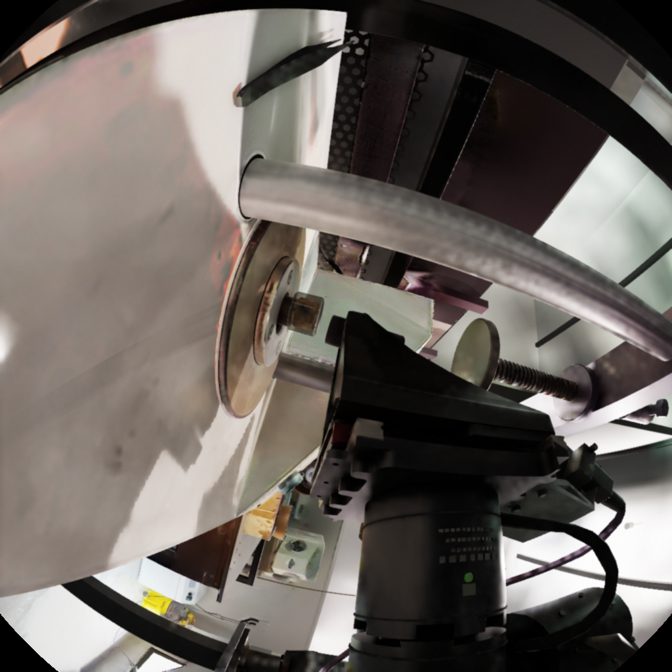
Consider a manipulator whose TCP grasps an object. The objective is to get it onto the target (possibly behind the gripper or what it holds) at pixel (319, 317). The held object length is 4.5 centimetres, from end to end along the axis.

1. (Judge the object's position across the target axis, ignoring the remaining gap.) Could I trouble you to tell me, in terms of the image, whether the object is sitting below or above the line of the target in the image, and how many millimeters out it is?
Below, 5 mm
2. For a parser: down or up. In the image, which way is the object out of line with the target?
down
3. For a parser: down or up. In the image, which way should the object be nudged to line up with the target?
up
